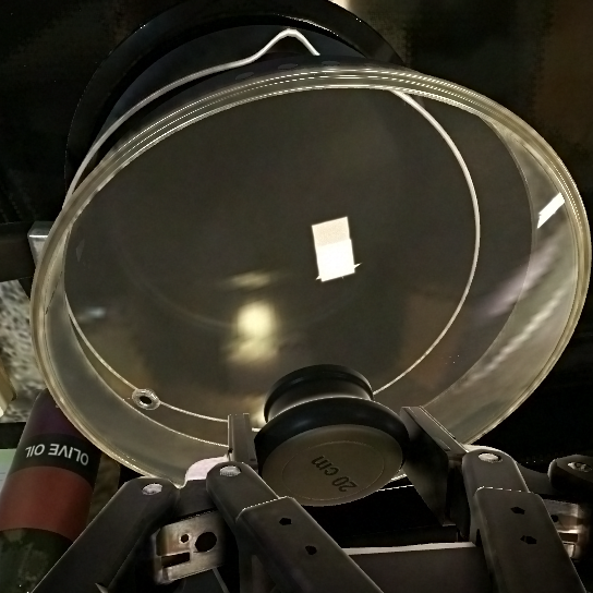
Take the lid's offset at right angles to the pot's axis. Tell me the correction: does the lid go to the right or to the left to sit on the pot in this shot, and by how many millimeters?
To the left, 11 millimeters
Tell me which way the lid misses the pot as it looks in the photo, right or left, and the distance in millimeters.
Right, 11 millimeters
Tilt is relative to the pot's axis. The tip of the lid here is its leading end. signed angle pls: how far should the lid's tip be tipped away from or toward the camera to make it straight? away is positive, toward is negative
+2°
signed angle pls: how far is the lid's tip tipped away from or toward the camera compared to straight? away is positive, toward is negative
-2°
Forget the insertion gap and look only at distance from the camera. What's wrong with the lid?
Too close to the camera.
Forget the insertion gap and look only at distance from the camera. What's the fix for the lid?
Move it away from the camera.
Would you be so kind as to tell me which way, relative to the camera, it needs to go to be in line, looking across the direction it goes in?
Away from the camera
